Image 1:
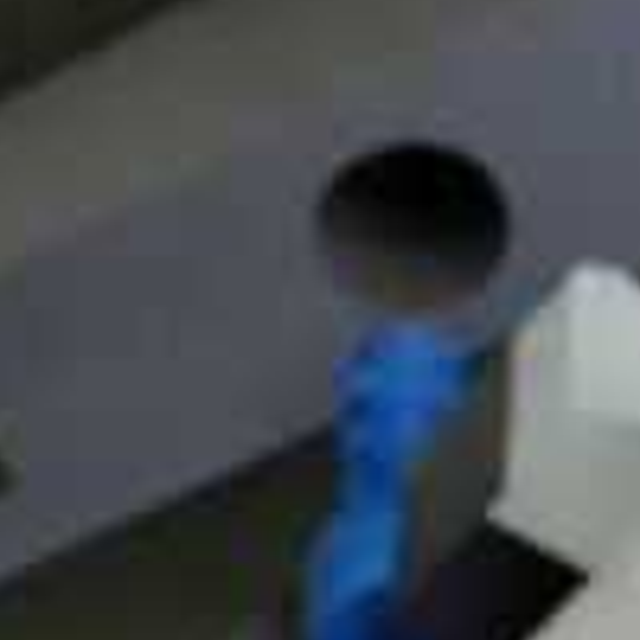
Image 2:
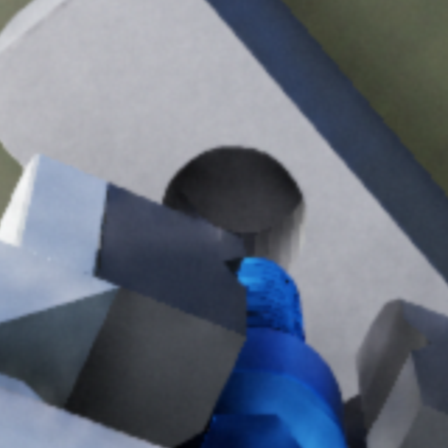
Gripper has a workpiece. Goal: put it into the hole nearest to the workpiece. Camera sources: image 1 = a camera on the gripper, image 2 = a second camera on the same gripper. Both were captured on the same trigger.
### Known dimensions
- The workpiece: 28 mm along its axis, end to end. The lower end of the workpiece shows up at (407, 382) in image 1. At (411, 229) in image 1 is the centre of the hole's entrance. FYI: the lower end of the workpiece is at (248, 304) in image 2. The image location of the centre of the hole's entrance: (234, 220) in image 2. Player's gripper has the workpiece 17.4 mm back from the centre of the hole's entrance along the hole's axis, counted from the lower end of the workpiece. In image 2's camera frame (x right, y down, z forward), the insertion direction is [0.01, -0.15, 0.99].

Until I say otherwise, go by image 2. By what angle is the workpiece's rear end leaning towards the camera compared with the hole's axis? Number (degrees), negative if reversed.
-0.4
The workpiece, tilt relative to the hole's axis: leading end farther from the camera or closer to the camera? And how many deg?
closer, 0.4°
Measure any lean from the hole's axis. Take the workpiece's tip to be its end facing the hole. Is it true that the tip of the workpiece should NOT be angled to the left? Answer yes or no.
yes
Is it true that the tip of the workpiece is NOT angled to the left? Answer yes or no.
no
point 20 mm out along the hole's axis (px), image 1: (435, 376)
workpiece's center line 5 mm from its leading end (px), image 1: (411, 427)
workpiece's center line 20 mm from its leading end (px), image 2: (251, 413)
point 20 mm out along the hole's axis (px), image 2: (219, 302)
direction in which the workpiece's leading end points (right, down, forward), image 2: [-0.04, -0.17, 0.98]
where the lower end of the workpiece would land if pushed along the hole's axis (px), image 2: (258, 232)
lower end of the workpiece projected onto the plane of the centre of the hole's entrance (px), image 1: (388, 254)
